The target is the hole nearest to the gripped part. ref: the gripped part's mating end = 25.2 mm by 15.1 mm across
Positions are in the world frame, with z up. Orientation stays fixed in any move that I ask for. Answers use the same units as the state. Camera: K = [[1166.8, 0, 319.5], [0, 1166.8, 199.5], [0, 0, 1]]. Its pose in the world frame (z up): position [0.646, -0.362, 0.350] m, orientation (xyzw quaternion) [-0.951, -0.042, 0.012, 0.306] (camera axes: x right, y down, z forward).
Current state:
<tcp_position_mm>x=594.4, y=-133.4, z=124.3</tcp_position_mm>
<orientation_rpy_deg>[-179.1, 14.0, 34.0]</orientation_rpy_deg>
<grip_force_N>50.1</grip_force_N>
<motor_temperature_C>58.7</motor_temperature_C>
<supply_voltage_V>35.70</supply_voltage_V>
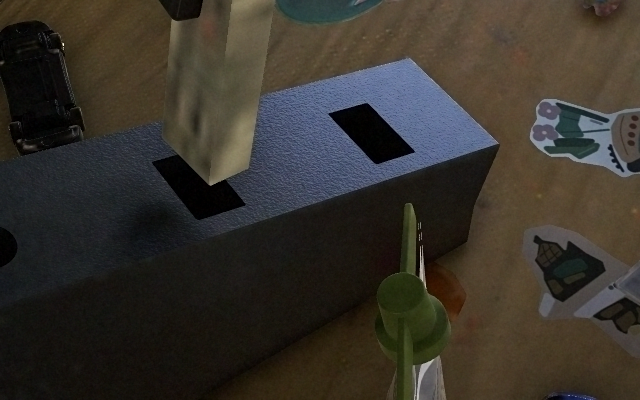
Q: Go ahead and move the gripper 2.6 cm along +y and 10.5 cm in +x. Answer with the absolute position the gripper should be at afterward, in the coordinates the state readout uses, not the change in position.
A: x=699.4, y=-107.4, z=124.3

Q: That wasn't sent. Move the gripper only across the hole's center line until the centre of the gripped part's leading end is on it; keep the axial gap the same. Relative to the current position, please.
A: x=0.0, y=0.1, z=0.0
